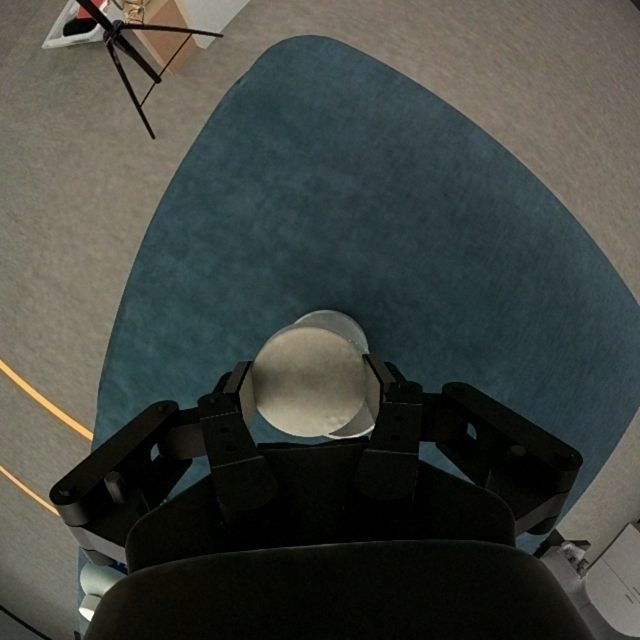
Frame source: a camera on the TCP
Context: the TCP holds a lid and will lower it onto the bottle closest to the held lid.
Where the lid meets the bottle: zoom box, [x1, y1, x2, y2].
[170, 170, 440, 440]
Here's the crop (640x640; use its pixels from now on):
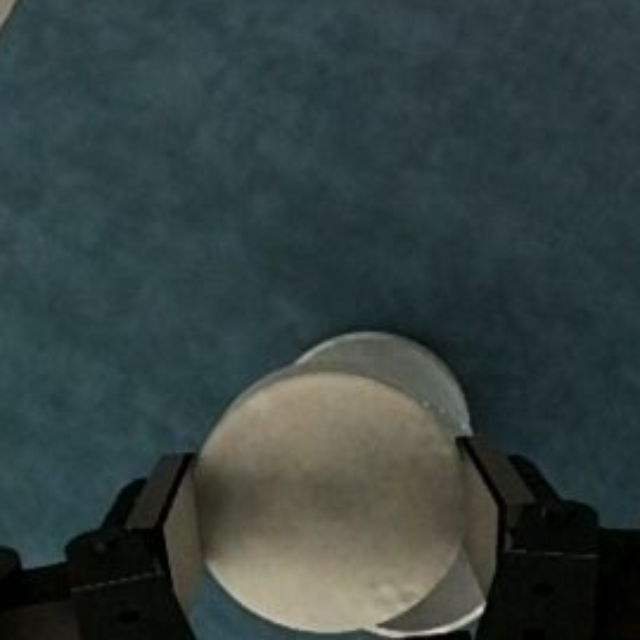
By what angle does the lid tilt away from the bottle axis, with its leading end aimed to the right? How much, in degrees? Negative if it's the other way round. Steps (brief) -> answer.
Leading end at (328,481)
10 mm back along its center line: (329,496)
If it were straight, that would be at (329,499)
The difference has a component of 0.0 px to the left
At about 4.9 px/mm, that's 0.0 / 4.9 = 0.0 mm
Its rear end leans asin(0.0 / 10) = 0° that way
Answer: 0
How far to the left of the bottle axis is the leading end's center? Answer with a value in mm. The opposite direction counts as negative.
16.3
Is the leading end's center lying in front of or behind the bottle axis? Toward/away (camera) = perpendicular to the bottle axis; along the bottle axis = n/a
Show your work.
Leading end at (328,481), bottle at (418,551)
Gap along the axis ≈ 2.7 mm
Pushed straight on, it lands at (327,476)
Its miss has a component of 92.8 px toward the viewer
Scale that way ≈ 4.02 px/mm
Offset = 92.8 / 4.02 = 23.1 mm
Answer: in front
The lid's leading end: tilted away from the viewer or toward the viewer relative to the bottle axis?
away
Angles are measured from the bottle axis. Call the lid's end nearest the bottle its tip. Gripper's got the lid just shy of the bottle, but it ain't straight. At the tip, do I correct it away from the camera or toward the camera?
Toward
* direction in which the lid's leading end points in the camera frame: [-0.05, -0.15, 0.99]
